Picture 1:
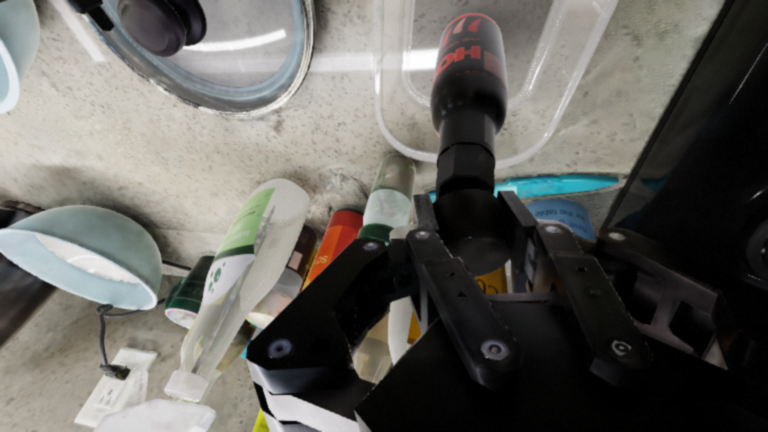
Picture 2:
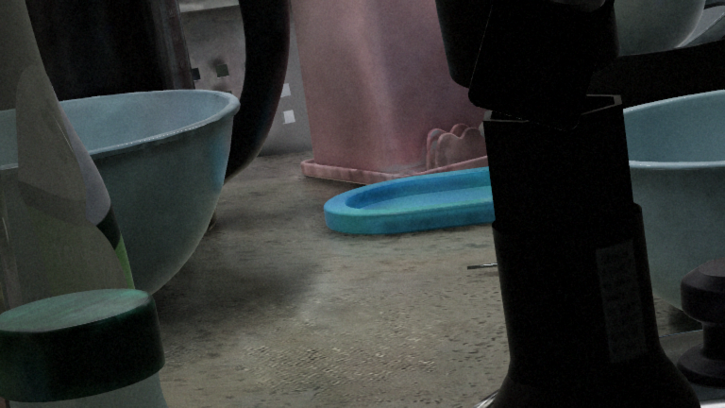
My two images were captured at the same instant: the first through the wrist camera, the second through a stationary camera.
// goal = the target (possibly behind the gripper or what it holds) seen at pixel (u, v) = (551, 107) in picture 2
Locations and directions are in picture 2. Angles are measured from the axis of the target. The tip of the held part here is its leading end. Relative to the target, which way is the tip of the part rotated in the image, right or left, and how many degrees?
Right, 2 degrees
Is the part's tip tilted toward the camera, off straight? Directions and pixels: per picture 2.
No.
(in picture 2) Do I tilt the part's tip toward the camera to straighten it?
Yes.
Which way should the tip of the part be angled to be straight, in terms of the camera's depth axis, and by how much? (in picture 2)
Toward the camera, 11°
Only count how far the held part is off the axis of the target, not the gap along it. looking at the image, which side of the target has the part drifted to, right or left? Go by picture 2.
left
